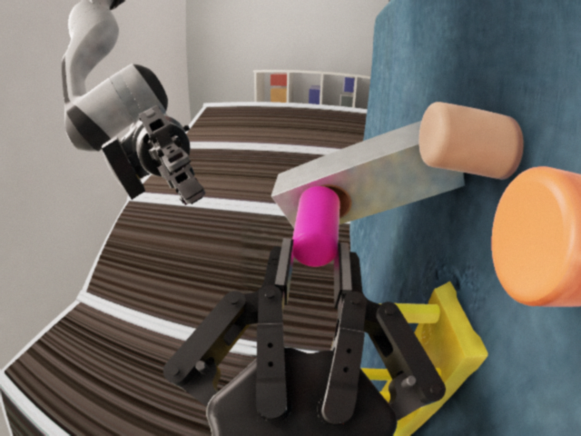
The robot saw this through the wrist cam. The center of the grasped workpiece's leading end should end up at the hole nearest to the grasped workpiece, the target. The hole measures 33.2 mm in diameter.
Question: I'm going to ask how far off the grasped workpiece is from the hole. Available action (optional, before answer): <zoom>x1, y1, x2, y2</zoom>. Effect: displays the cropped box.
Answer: <zoom>250, 150, 370, 270</zoom>
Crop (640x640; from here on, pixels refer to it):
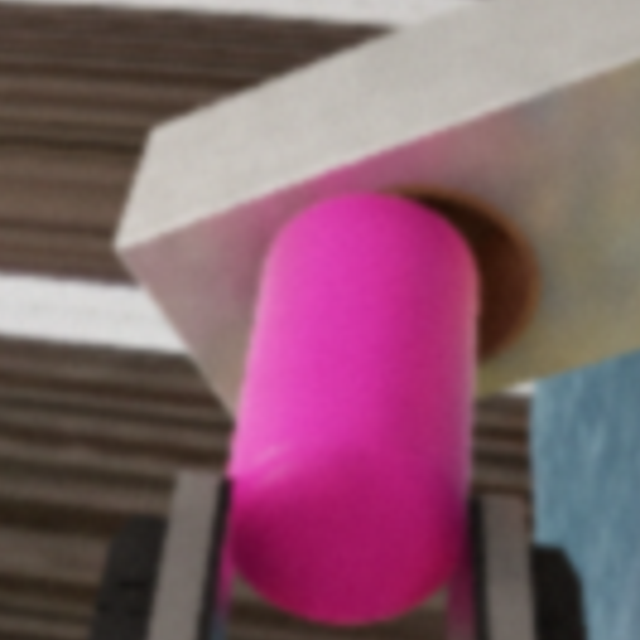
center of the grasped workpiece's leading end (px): (370,284)
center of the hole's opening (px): (419,287)
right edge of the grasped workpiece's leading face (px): (477,291)
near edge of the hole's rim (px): (426,195)
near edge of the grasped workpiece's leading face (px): (375,191)
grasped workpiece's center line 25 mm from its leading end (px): (362,391)
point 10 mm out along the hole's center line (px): (416,330)
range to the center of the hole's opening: 20.7 cm
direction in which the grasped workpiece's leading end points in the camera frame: [0.13, -0.61, 0.78]
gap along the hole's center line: 2.3 mm
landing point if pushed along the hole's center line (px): (371,274)

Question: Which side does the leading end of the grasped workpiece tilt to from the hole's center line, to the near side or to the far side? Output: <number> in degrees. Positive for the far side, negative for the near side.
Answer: 4

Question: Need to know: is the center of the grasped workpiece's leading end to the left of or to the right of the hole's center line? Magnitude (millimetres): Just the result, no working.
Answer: 7.2 mm left

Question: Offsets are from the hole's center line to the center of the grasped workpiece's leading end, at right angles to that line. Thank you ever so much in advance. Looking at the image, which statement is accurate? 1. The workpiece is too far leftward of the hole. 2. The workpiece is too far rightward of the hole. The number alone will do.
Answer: 1

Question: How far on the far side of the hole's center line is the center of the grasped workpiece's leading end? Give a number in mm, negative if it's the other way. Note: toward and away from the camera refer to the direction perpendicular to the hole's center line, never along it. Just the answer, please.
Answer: -1.6
